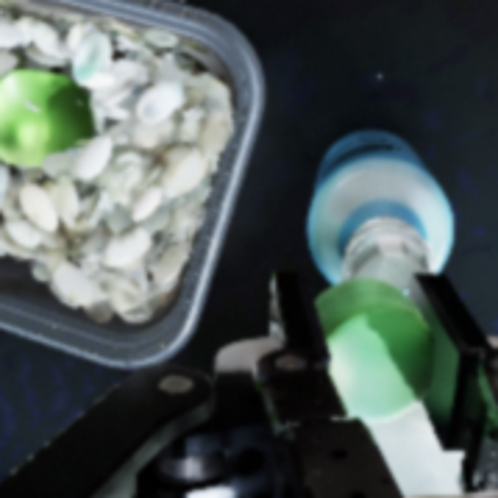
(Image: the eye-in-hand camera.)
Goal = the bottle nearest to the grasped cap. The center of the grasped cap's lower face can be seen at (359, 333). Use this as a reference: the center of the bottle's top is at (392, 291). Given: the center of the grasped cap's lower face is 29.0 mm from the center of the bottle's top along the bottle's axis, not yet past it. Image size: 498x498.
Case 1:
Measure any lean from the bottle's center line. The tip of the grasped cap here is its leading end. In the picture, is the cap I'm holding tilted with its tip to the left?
Yes

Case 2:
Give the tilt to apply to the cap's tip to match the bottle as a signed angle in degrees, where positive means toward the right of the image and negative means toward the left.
+9°

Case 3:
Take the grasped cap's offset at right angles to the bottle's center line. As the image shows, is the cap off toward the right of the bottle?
No

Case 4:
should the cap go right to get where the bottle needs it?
yes

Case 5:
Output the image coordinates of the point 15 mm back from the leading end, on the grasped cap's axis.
(373, 360)

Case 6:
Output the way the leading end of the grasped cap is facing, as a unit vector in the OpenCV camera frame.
[-0.03, -0.27, 0.96]

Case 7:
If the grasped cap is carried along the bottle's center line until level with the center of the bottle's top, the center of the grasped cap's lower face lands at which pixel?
(358, 292)

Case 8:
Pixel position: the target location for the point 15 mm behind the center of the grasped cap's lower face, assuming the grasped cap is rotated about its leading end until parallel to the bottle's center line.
(360, 359)
